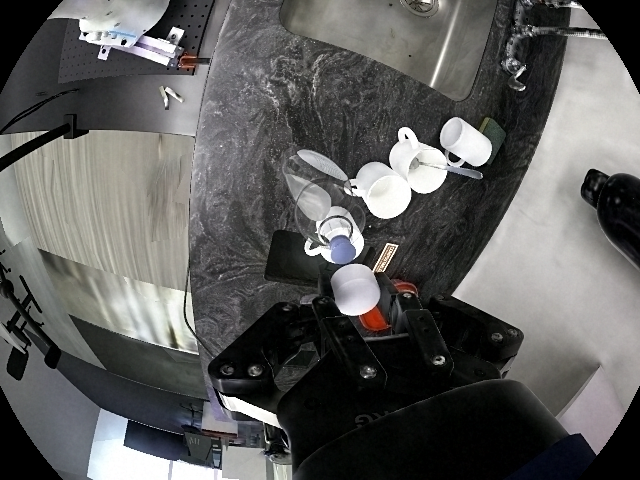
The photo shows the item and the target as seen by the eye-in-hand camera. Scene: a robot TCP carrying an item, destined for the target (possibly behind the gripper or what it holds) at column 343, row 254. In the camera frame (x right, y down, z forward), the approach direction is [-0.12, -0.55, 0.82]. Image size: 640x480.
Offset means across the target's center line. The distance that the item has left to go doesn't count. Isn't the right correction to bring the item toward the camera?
Yes

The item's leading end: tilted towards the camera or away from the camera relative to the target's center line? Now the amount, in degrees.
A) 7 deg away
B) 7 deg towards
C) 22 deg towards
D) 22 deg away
A

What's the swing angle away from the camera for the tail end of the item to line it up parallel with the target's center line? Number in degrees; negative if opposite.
7

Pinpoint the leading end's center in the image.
(352, 282)

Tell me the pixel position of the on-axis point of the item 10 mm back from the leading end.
(355, 291)

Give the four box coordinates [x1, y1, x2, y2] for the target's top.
[330, 243, 356, 264]

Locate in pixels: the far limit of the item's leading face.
(357, 298)

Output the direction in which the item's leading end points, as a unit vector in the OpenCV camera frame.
[-0.08, -0.46, 0.89]

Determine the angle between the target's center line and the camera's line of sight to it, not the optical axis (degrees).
39

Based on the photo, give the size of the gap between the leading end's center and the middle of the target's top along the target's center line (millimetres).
28

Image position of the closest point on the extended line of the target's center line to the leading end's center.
(351, 278)
